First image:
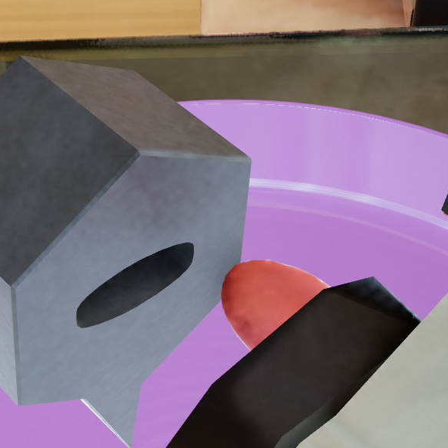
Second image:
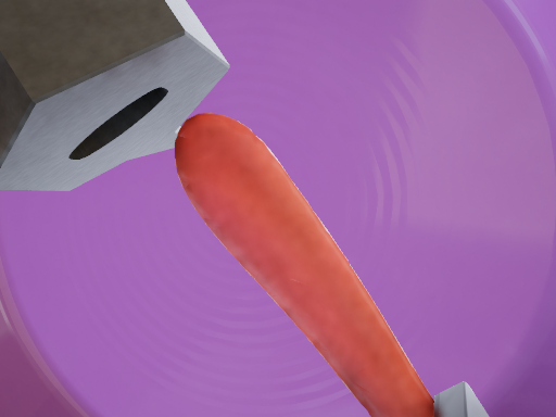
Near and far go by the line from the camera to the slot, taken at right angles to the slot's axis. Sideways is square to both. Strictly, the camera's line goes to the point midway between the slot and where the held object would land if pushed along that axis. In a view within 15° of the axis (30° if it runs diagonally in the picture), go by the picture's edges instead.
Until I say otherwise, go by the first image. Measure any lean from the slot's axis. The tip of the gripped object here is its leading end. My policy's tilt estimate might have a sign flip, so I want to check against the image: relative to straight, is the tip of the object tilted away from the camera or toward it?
The tip is tilted toward the camera.

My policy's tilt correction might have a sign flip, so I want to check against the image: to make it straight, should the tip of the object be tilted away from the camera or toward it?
The tip should be tilted away from the camera.

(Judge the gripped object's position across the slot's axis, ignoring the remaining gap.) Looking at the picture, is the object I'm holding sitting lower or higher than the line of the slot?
higher

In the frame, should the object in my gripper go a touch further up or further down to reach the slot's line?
down

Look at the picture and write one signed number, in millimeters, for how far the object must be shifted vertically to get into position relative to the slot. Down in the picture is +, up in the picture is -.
+12.8 mm

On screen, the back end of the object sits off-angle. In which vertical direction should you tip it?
Up

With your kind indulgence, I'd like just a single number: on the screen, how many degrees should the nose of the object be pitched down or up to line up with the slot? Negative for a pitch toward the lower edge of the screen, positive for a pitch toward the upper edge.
-3°

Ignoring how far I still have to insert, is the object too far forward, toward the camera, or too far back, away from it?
It's too far back.
